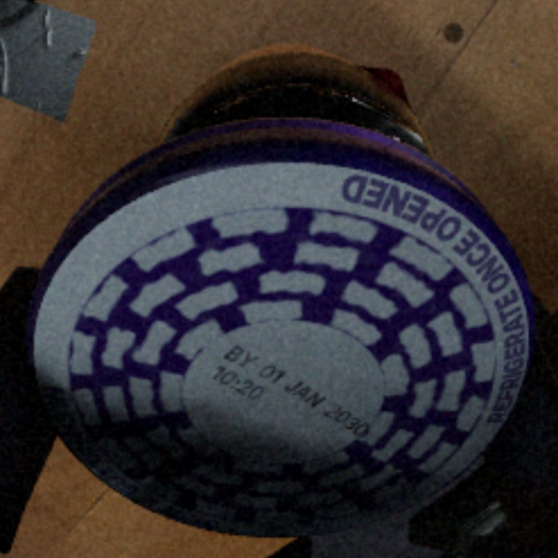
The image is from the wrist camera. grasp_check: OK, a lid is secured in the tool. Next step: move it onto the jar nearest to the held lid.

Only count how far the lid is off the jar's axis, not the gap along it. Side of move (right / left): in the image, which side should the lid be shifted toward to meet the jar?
Right
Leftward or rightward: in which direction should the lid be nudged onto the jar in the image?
Rightward
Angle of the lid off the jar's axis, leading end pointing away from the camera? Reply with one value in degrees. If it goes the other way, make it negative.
-1
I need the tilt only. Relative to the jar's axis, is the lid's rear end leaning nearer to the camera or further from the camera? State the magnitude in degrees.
1 degree further
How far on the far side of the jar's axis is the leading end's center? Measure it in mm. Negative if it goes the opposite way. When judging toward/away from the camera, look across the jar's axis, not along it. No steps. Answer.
2.5
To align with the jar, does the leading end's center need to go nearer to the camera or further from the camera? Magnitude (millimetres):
2.5 mm nearer
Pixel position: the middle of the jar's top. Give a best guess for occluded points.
(300, 266)
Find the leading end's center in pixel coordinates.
(282, 364)
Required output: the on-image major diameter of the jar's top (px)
328
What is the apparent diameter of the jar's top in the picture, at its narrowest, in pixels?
295
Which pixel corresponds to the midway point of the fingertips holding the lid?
(278, 305)
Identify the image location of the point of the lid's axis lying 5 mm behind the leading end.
(283, 388)
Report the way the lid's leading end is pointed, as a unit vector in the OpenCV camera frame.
[-0.01, -0.33, 0.94]
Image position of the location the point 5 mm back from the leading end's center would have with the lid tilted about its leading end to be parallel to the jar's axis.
(282, 388)
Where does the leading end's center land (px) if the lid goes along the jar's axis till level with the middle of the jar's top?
(281, 279)
